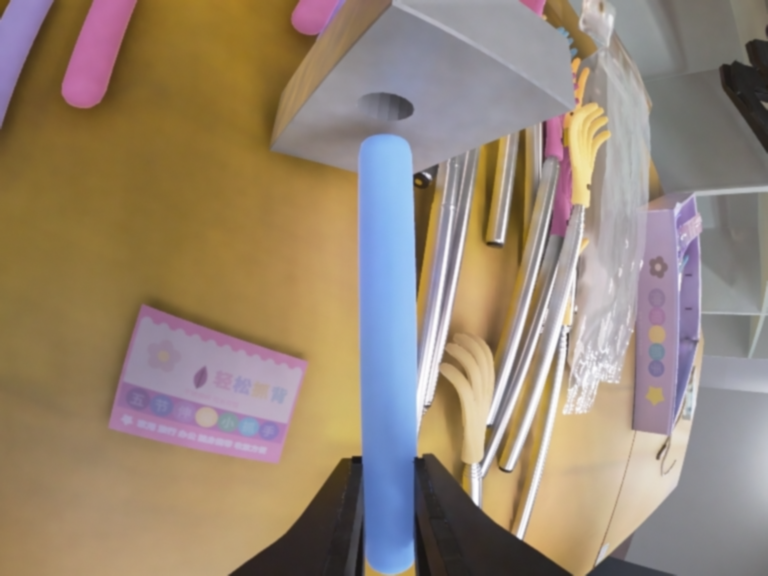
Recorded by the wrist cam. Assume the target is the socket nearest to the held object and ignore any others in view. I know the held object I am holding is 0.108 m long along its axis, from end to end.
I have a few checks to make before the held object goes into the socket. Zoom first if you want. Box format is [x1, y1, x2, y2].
[250, 40, 550, 340]
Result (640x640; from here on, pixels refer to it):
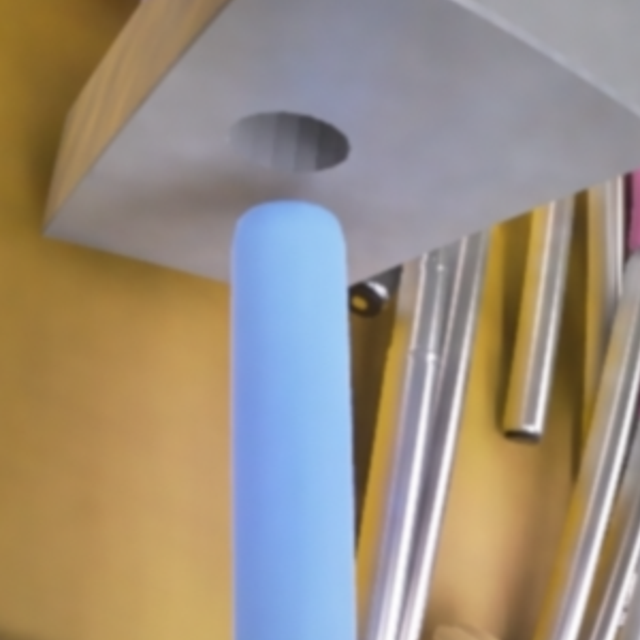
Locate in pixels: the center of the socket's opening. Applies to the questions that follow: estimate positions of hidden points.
(288, 143)
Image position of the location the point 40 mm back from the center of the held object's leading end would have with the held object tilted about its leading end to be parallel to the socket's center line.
(247, 570)
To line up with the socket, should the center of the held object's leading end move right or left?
Left
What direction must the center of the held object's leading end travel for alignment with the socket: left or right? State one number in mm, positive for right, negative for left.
-0.9
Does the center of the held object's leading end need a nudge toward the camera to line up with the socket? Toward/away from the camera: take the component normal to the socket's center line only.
Yes
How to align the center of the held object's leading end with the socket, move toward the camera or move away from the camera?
Toward
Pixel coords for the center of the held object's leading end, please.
(287, 219)
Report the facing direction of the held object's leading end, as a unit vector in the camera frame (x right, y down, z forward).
[-0.01, -1.00, 0.07]
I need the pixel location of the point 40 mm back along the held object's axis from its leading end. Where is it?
(293, 572)
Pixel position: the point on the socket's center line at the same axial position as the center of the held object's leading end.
(282, 194)
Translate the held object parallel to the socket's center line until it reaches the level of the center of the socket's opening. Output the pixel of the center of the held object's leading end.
(293, 171)
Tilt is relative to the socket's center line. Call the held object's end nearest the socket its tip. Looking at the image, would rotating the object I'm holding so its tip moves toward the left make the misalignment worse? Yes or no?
Yes
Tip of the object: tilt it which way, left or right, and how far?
7° to the right
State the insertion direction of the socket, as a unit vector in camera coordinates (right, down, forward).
[0.11, -0.99, 0.07]
